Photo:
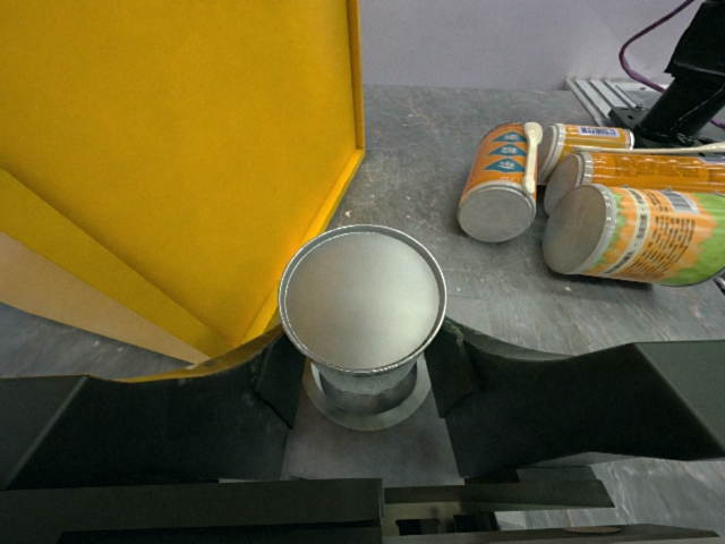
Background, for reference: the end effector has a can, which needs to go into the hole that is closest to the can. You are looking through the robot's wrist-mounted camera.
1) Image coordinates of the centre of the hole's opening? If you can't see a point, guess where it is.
(366, 350)

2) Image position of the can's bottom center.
(364, 337)

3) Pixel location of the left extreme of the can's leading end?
(311, 341)

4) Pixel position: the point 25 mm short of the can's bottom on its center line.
(363, 321)

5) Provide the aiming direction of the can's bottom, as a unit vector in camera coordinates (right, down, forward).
[0.02, 0.55, 0.83]

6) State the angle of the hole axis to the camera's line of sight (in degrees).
19.7

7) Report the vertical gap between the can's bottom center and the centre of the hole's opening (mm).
8.0

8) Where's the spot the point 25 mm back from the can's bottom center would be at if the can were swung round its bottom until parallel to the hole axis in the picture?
(362, 318)

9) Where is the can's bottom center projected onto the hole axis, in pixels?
(366, 346)

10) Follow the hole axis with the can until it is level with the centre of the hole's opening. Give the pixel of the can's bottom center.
(364, 341)

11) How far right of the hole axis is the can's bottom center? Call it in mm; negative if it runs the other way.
-0.8

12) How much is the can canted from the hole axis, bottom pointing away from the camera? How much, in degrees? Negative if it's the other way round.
4.5

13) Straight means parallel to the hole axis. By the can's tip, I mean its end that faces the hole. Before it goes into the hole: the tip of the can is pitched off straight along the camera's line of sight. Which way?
Away from the lens

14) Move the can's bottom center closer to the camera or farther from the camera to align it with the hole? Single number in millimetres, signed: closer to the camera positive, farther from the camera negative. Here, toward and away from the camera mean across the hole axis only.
6.0

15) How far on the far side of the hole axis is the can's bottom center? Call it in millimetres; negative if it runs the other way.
6.0
